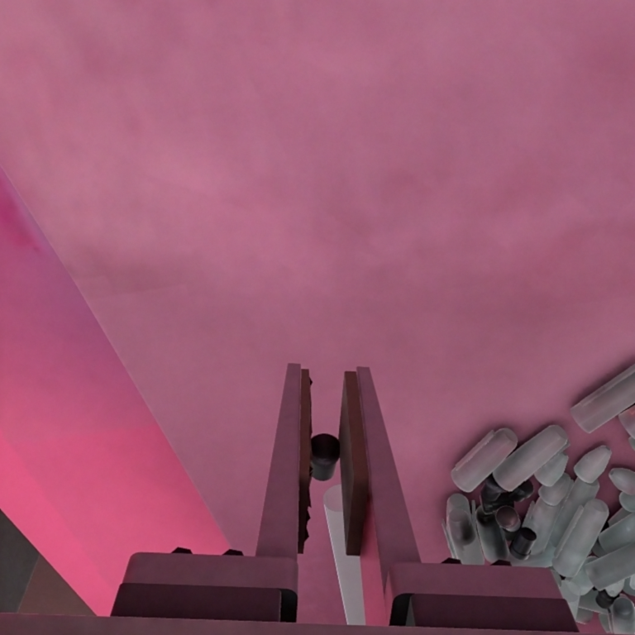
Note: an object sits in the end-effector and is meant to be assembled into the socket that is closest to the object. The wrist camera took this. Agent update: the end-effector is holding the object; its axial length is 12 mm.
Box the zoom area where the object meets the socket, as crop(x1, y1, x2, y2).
crop(270, 410, 380, 520)
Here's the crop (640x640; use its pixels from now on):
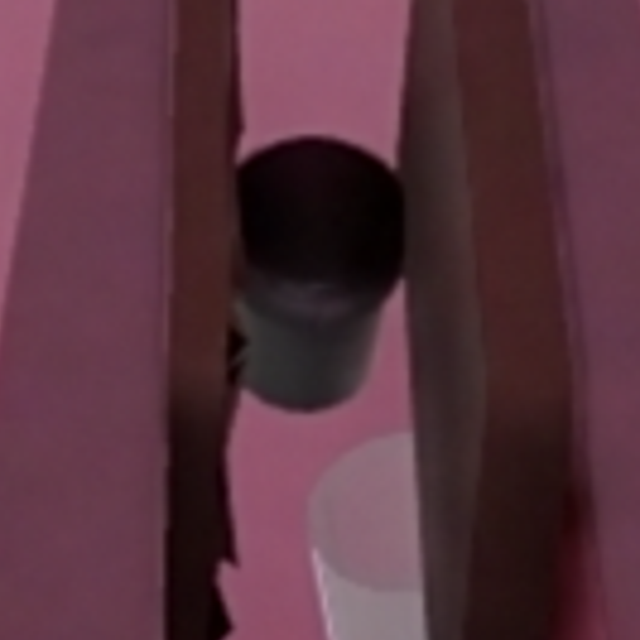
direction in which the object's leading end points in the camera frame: [-0.04, 0.68, 0.74]
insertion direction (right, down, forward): [0.13, 0.81, 0.57]
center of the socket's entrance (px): [406, 511]
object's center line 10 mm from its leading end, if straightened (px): [272, 191]
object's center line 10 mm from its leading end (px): [313, 228]
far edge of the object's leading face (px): [293, 277]
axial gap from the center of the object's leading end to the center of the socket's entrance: 11.6 mm
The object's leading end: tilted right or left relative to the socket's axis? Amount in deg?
8° left
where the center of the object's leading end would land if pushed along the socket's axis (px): [333, 511]
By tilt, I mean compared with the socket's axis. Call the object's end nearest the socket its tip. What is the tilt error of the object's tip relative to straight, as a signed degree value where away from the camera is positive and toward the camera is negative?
+13°
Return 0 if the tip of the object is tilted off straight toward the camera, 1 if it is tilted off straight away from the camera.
1
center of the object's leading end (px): [302, 345]
